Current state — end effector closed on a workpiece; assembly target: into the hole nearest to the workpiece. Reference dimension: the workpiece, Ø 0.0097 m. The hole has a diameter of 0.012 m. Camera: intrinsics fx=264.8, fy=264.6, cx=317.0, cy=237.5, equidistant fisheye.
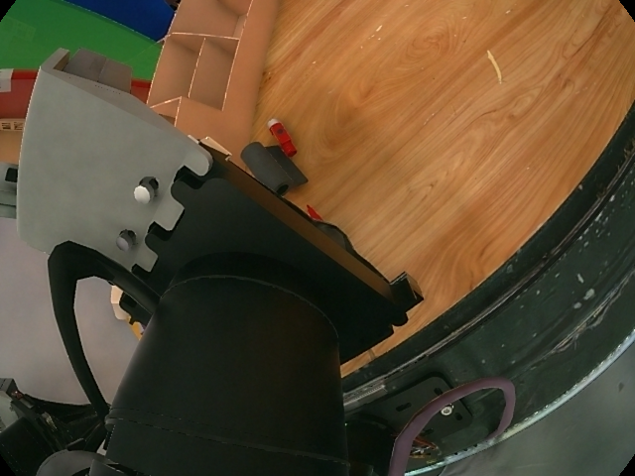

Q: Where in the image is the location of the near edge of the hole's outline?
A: (280, 187)
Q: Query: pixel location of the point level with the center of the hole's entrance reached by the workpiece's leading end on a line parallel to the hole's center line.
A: (289, 183)
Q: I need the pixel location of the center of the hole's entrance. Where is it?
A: (282, 189)
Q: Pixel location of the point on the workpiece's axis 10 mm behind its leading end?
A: (313, 214)
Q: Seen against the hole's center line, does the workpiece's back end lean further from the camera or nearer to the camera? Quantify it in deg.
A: 15° nearer
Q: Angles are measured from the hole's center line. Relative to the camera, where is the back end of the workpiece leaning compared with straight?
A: Toward the camera
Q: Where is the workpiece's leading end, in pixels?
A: (307, 204)
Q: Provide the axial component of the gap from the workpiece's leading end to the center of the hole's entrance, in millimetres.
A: 23.7
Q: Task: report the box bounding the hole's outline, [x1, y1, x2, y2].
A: [275, 184, 288, 195]
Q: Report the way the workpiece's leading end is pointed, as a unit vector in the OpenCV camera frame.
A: [-0.46, -0.76, 0.46]
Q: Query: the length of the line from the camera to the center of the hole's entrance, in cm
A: 21.1 cm
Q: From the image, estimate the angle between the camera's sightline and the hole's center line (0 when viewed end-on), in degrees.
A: 65
